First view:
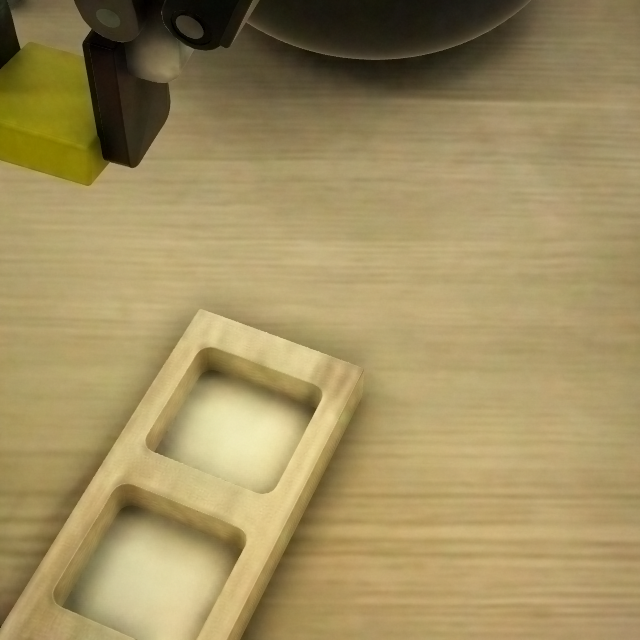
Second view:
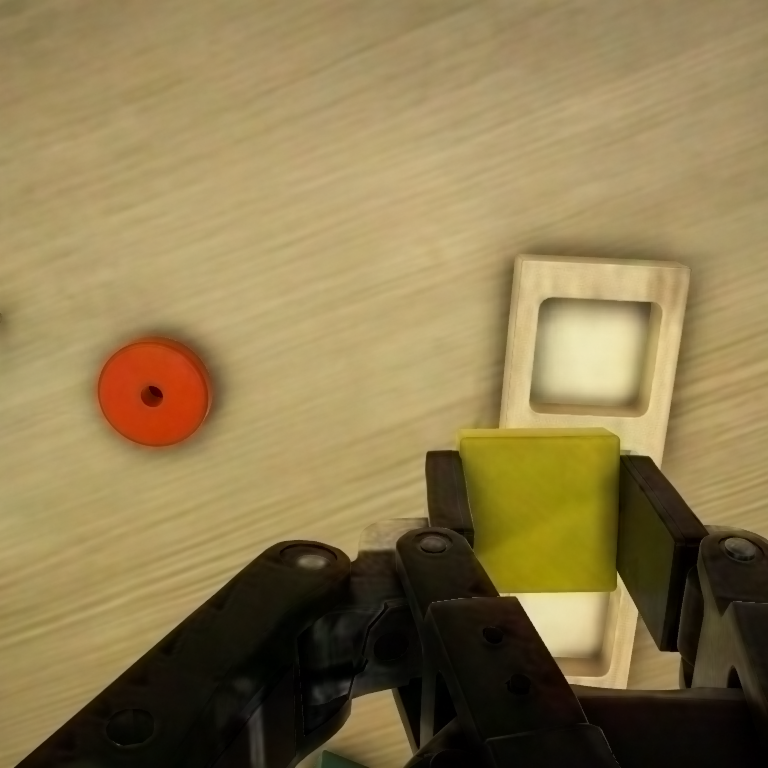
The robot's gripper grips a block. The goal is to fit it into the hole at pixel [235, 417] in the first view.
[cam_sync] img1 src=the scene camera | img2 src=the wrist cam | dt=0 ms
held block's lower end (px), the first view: [59, 131]
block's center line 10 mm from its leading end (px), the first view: [57, 94]
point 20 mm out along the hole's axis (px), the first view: [232, 376]
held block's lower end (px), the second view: [530, 502]
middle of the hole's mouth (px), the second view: [594, 359]
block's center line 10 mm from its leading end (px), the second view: [539, 515]
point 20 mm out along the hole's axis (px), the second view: [611, 376]
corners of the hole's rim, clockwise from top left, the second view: [540, 296], [664, 302], [647, 418], [527, 413]
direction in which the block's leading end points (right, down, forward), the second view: [-0.01, -0.12, 0.99]
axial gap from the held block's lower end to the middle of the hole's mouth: 101.0 mm
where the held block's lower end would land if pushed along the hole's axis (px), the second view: [476, 369]
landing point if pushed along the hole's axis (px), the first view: [107, 385]
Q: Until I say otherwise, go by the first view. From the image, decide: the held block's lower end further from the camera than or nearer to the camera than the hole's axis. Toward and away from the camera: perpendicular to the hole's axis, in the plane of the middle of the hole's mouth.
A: further
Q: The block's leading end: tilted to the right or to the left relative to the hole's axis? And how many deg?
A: left, 5°
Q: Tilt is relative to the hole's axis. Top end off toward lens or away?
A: away
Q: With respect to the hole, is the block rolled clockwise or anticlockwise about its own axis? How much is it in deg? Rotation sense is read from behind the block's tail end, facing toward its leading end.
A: anticlockwise, 3°
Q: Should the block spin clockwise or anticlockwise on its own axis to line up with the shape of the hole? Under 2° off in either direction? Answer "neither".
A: clockwise
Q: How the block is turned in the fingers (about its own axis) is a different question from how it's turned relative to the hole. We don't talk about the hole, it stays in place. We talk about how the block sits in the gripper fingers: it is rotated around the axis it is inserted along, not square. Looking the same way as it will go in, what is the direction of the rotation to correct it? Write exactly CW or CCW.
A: CW
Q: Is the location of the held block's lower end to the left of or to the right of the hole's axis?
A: left
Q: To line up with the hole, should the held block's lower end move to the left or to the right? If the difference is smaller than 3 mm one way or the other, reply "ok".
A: right
